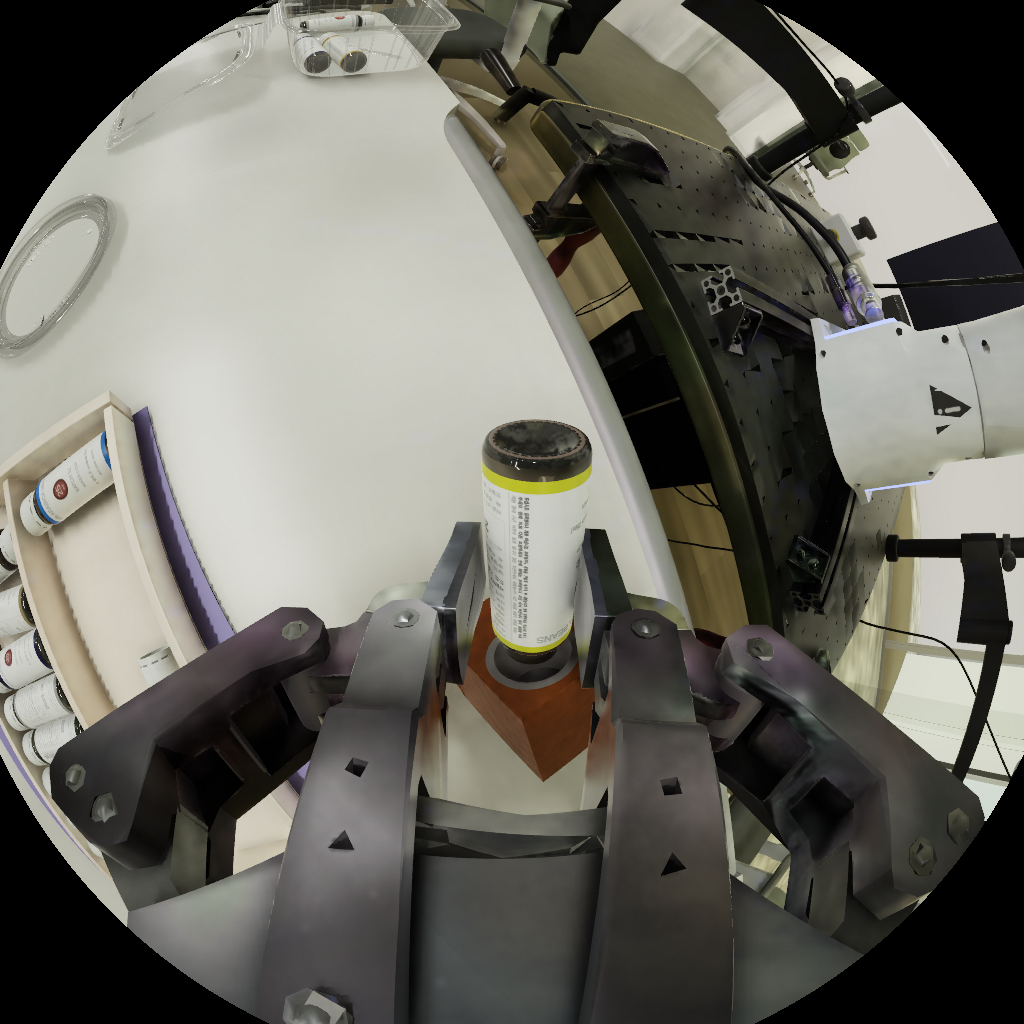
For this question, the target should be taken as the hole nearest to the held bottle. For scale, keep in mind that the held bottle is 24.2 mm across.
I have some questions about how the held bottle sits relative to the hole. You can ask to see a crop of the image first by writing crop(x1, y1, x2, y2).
crop(330, 360, 730, 760)
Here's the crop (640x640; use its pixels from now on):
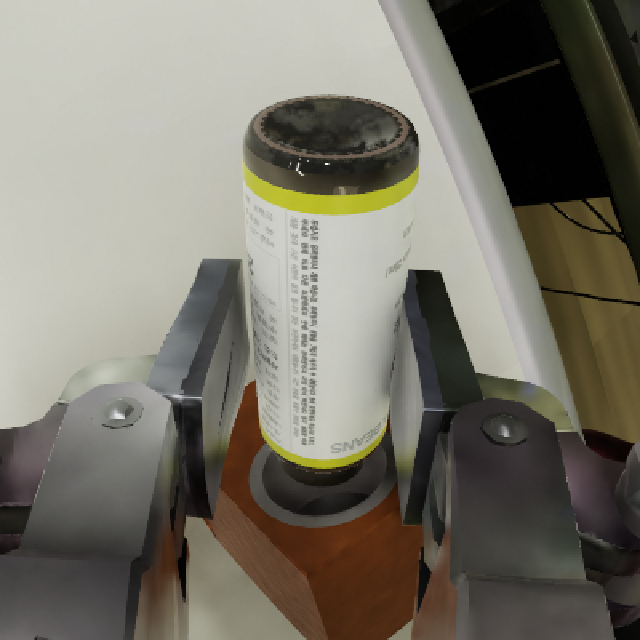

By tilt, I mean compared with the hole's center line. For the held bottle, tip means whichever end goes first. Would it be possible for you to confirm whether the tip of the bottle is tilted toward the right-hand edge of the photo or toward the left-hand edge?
It is tilted toward the left-hand edge.

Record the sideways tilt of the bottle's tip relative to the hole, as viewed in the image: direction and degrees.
Left, 8.9°

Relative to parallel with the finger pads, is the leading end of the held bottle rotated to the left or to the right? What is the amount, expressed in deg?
0.8° right

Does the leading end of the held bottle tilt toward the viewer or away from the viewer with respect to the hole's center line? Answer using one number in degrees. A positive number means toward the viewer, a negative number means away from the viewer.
-9.8
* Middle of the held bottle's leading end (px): (321,449)
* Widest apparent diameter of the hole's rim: 126 px
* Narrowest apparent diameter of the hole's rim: 89 px
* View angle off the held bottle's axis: 36.2°
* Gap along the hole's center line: 5.4 mm
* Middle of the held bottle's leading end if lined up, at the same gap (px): (319,449)
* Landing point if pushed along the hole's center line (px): (325,467)
